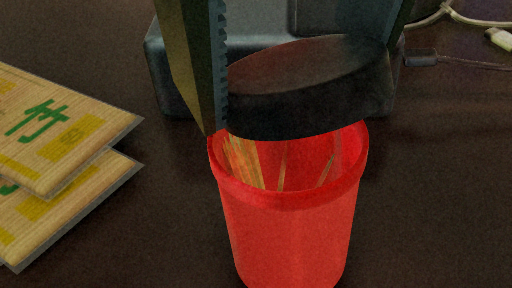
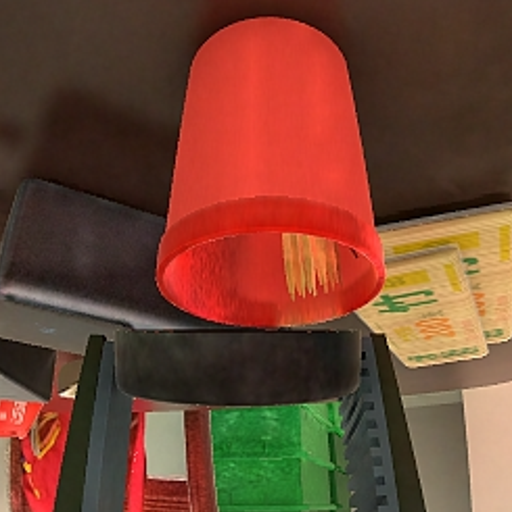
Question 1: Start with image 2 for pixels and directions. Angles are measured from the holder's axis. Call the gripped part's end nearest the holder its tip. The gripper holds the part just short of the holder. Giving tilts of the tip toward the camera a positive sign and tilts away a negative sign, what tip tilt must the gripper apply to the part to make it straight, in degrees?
-21°
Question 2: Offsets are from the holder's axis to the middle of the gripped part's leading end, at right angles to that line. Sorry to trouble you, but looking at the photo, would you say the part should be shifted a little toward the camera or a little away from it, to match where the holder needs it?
toward
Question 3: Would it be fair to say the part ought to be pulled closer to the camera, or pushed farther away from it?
pulled
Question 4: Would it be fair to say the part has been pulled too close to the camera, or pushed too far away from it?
pushed
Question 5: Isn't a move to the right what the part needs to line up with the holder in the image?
Yes
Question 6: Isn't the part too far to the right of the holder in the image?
No
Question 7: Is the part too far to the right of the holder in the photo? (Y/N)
N
